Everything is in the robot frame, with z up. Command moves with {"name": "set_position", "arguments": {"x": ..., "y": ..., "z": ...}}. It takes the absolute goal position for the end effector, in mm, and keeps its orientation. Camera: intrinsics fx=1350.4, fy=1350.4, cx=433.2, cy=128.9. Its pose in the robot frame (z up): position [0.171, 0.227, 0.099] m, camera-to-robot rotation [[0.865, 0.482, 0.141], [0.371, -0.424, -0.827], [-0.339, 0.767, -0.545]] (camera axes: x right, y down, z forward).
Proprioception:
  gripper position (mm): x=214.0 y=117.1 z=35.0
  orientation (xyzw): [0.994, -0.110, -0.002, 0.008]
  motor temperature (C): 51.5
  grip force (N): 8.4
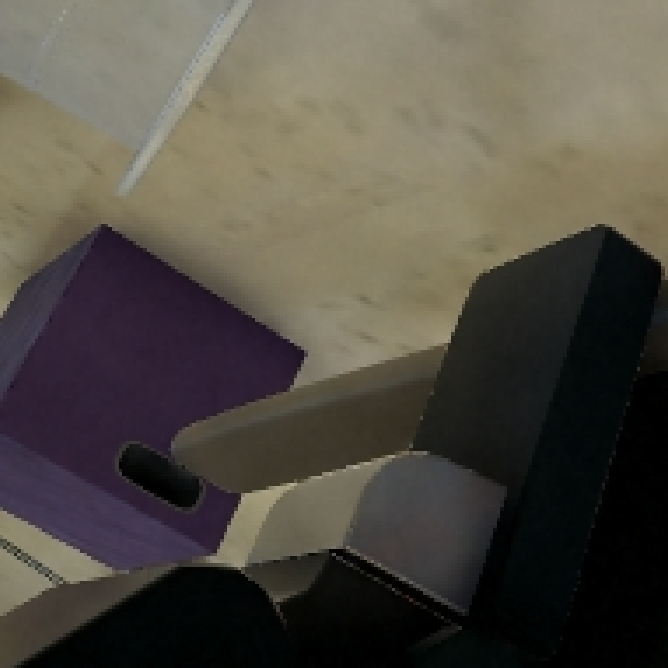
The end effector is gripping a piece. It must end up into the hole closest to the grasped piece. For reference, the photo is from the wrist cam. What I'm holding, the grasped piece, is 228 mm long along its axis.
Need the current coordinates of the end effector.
x=214.0 y=117.1 z=35.0
